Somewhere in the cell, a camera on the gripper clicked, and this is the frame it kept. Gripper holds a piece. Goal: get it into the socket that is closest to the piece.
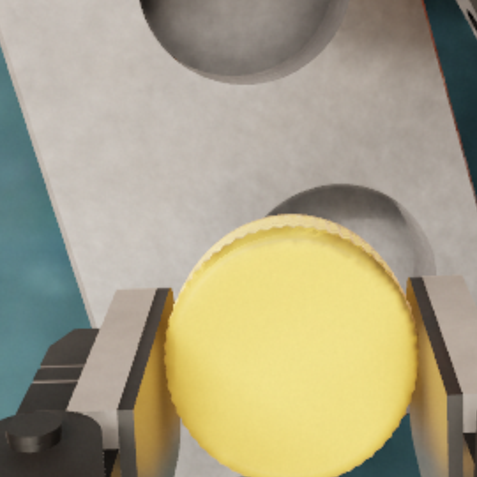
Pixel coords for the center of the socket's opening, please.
(336,287)
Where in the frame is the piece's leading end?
(291,331)
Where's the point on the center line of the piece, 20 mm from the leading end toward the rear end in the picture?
(291,356)
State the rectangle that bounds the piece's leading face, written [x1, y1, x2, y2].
[175, 214, 407, 449]
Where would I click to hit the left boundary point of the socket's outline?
(232,294)
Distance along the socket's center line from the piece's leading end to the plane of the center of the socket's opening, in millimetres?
30.6 mm
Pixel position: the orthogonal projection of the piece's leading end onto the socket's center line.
(389,351)
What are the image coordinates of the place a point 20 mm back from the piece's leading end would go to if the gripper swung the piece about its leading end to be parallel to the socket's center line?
(326,385)
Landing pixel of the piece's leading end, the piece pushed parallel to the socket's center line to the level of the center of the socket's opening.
(252,269)
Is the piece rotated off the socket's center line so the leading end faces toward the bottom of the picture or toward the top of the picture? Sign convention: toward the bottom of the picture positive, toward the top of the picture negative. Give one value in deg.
+10.2
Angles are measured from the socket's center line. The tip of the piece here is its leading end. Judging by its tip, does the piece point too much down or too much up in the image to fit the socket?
down
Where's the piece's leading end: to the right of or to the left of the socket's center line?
left
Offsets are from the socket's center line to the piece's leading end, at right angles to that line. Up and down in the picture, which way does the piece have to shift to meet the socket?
Down
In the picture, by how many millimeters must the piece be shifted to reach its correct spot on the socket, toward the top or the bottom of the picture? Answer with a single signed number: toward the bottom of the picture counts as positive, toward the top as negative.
+3.7 mm
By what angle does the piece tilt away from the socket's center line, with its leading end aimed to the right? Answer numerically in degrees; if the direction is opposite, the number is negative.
+11.2
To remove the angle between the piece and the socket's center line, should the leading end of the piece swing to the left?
yes
